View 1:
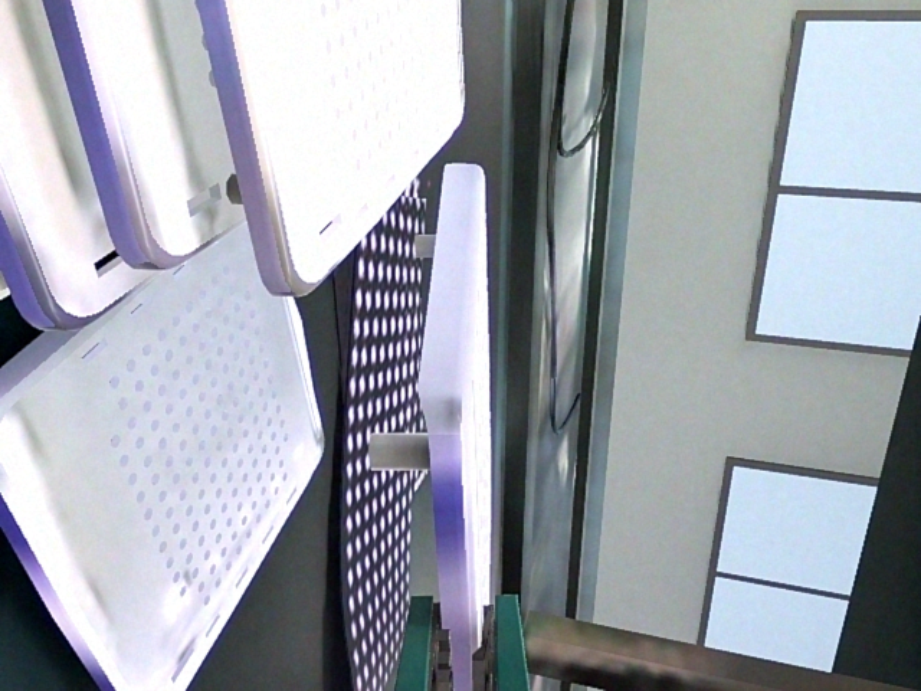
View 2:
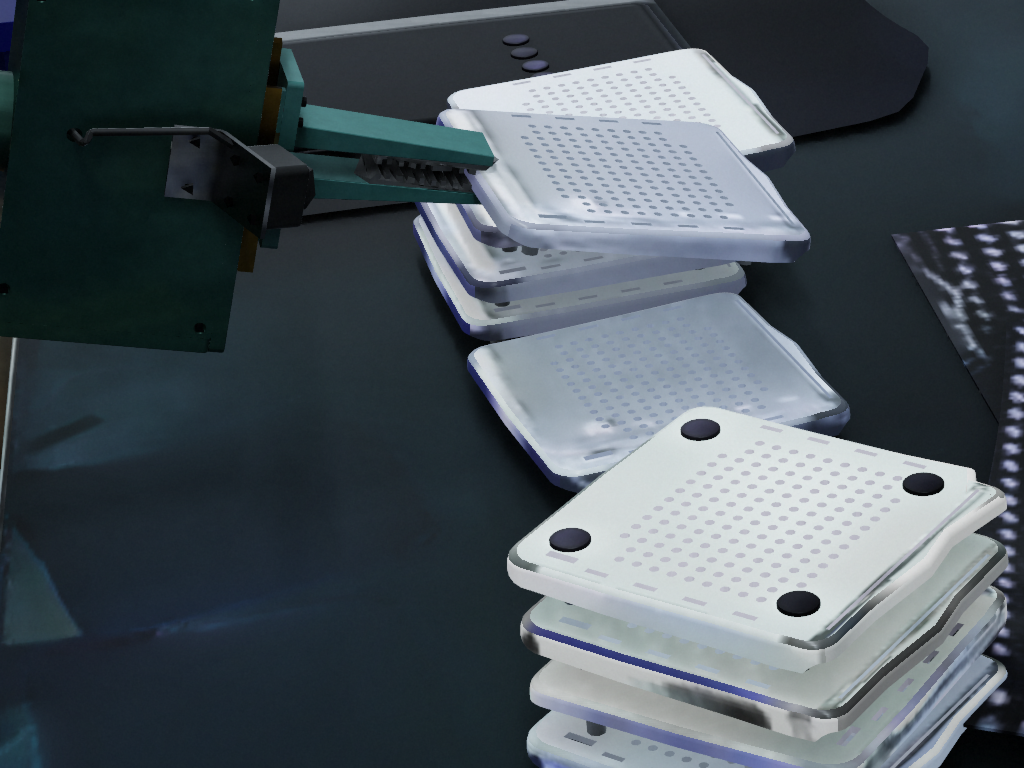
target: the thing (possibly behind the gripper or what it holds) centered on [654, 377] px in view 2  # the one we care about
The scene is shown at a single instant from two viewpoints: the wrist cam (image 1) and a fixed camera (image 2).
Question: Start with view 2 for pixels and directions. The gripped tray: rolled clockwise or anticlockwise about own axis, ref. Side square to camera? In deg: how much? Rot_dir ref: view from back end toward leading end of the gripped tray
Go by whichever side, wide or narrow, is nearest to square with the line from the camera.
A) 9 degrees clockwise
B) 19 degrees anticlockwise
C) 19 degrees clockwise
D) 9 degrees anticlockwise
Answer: B
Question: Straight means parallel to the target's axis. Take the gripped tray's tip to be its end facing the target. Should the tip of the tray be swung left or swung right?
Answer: It should be swung right.
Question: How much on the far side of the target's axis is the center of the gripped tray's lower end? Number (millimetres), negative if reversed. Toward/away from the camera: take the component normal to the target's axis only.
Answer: 10
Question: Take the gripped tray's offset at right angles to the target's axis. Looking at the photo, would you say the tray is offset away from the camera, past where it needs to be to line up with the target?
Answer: Yes
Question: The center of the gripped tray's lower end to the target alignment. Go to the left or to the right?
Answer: Right
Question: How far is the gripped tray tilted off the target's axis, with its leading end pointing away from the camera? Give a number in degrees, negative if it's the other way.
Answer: -3
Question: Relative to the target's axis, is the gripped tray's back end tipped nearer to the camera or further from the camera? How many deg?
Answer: 3 degrees further
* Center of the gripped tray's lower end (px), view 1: (411, 467)
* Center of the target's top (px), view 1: (214, 443)
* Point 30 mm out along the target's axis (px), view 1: (308, 459)
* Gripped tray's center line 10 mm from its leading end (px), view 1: (451, 467)
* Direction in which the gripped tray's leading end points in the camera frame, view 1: [-1.00, 0.01, 0.06]
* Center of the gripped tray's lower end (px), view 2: (607, 214)
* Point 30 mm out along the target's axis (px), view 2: (649, 307)
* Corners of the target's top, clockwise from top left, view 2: (458, 349), (740, 285), (860, 406), (558, 479)
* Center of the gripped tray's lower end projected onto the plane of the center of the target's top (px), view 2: (618, 367)
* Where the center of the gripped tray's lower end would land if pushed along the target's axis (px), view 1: (182, 429)
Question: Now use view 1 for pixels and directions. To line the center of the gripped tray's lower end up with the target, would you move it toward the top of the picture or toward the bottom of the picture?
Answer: Down
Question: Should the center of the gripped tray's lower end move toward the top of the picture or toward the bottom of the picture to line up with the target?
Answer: Down
